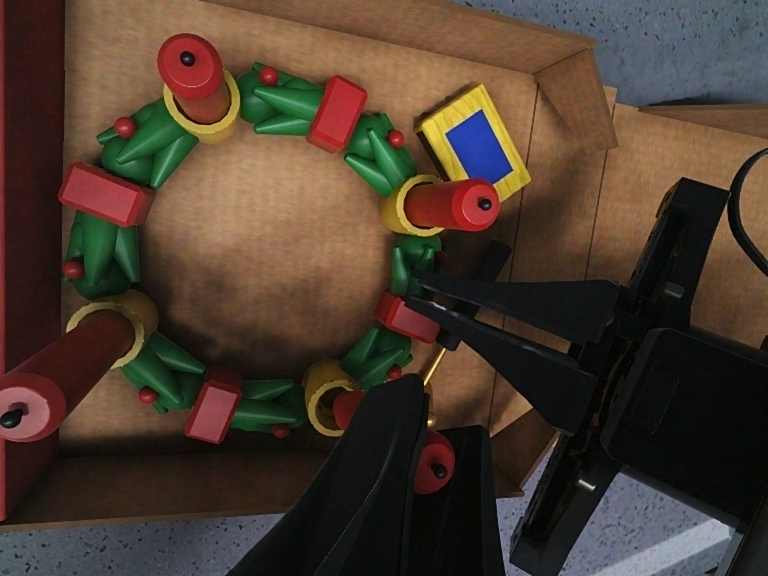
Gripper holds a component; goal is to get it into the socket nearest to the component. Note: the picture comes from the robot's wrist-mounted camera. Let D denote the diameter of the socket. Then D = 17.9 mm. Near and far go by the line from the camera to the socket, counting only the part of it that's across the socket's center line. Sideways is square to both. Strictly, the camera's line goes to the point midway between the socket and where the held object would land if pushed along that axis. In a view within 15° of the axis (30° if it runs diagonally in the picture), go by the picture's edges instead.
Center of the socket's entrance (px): x=338, y=408
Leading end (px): x=346, y=405
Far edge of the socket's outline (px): x=347, y=427
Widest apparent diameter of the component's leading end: 32 px
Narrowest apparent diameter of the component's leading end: 28 px
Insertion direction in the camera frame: [-0.27, -0.16, 0.95]
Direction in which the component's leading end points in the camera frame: [-0.39, 0.00, 0.92]
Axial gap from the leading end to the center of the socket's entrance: 4 mm
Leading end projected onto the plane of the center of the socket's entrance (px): x=344, y=401
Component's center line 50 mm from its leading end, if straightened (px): x=379, y=473
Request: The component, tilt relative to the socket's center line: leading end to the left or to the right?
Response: Left
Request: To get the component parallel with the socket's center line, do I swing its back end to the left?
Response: Yes
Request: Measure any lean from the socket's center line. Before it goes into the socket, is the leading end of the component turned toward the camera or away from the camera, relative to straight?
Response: away
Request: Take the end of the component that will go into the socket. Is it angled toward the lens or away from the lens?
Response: Away from the lens
